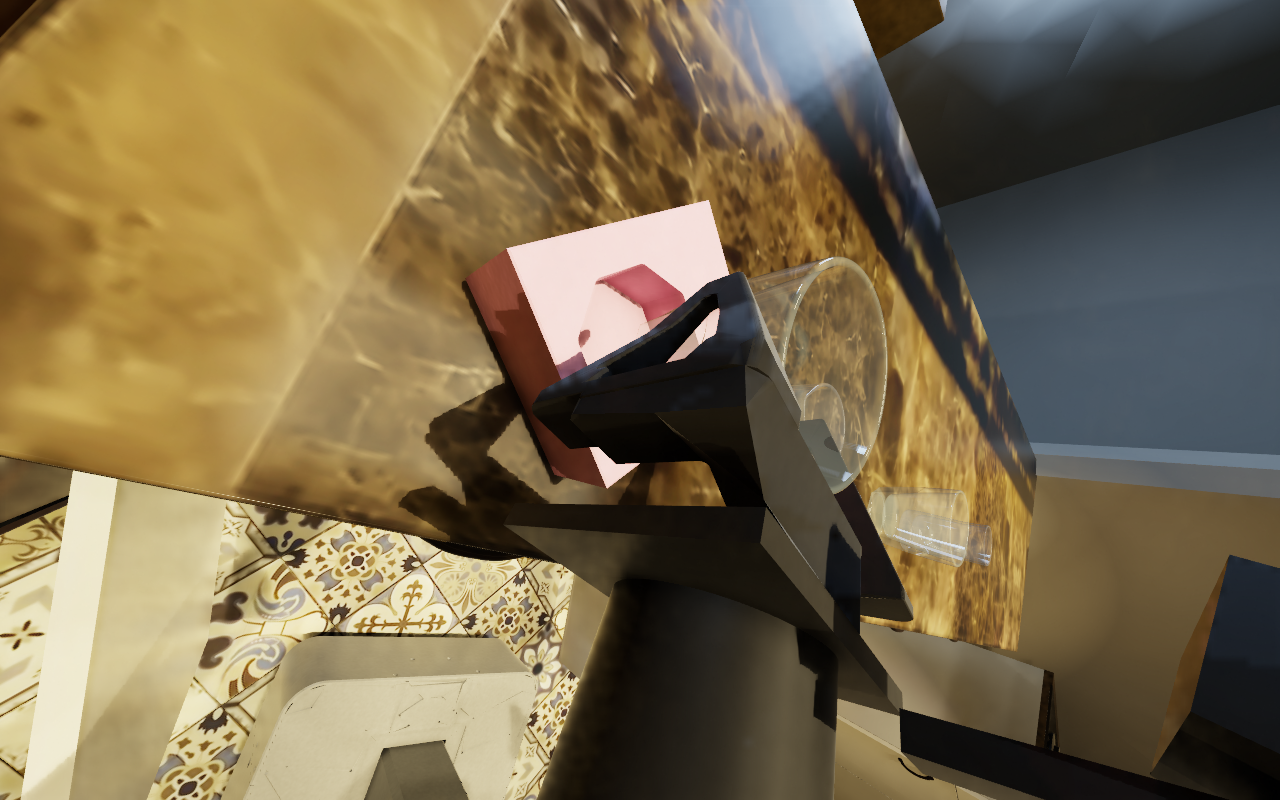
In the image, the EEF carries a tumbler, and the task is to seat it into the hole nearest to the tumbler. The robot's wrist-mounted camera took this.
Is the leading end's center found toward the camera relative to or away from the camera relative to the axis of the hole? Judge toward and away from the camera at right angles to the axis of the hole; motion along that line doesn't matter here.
away
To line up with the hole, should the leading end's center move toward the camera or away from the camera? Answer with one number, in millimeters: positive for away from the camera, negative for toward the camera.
-12
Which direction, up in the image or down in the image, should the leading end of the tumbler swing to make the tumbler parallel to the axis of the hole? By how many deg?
4.3° down
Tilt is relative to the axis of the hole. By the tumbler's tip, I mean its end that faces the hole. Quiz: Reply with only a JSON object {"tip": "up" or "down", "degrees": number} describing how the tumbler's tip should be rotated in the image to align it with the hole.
{"tip": "down", "degrees": 4.3}
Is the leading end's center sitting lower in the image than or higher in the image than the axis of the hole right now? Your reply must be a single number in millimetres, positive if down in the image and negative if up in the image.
16
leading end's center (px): (672, 374)
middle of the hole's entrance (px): (646, 344)
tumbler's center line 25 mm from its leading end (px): (712, 375)
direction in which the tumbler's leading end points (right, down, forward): [-0.65, -0.07, 0.76]
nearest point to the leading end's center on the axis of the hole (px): (650, 343)
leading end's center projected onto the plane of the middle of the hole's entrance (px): (668, 374)
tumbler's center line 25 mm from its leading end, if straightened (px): (712, 370)
